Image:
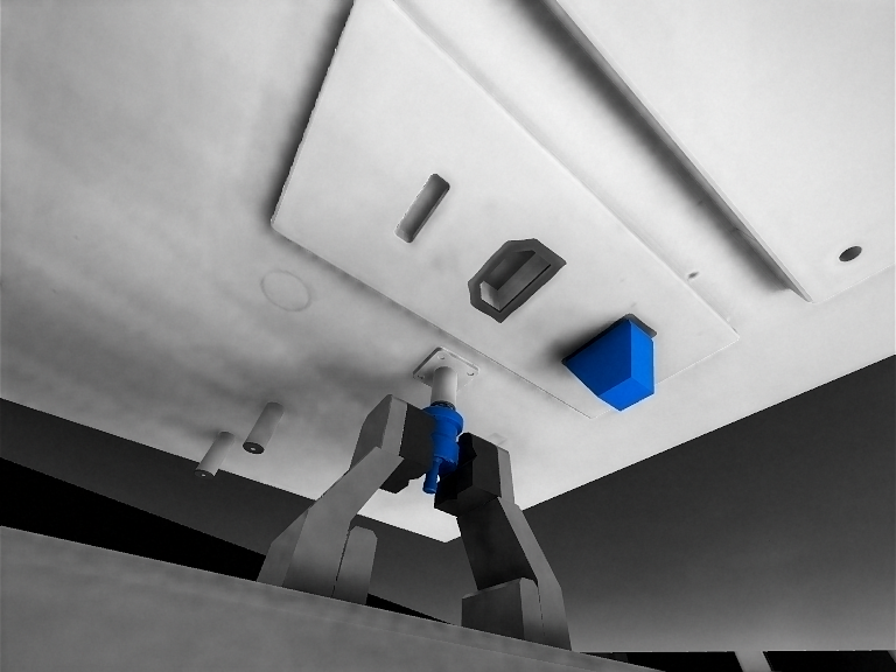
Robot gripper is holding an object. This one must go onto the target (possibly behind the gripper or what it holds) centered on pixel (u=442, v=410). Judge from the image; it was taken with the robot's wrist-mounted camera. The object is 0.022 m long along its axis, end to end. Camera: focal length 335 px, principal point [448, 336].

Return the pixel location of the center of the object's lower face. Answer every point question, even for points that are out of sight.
[440, 418]

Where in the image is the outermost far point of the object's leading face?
[439, 429]

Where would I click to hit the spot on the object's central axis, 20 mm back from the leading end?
[430, 483]

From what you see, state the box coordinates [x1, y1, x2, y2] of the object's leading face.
[417, 405, 463, 430]

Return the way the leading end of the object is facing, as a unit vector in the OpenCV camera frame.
[0.12, -0.71, 0.70]

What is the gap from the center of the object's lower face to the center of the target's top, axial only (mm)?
3.1 mm

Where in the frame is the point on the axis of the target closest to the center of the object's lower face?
[441, 418]

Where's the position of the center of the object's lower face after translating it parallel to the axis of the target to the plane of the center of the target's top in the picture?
[441, 410]

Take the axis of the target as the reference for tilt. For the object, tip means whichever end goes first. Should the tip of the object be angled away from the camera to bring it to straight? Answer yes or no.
yes

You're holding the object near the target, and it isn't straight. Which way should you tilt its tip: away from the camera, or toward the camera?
away

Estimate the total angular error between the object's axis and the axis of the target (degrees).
6°
